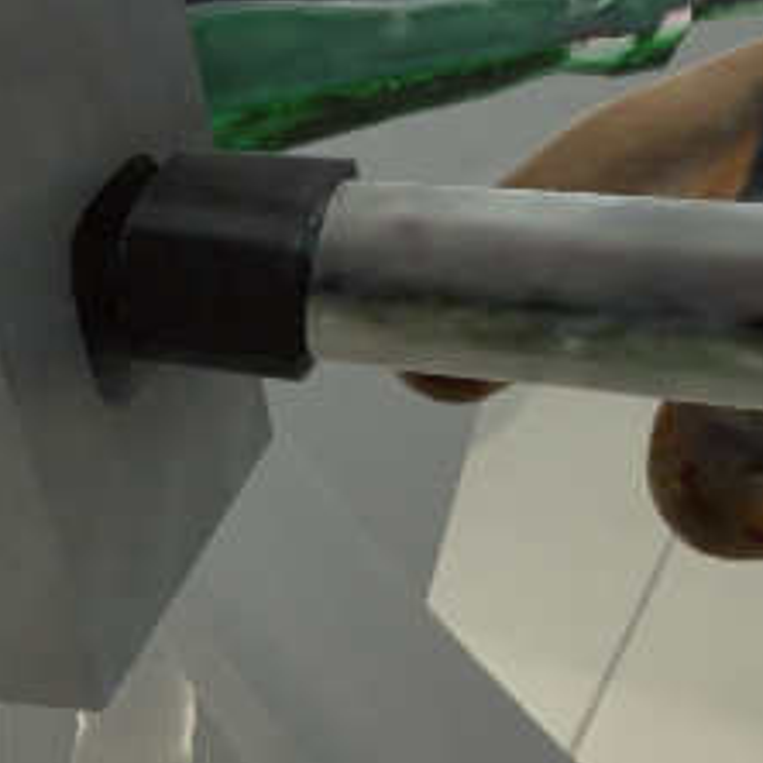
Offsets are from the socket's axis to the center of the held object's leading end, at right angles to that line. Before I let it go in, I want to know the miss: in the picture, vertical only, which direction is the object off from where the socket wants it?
Up

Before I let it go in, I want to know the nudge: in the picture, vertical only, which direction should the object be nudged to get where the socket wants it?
Down

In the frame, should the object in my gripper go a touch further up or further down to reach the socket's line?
down

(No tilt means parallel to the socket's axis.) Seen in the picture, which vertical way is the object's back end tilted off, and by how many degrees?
Down, 9°

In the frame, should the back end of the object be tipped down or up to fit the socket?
up

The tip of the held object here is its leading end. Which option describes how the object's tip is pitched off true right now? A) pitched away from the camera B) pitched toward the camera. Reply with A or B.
B

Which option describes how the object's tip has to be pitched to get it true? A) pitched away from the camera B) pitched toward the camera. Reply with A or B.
A
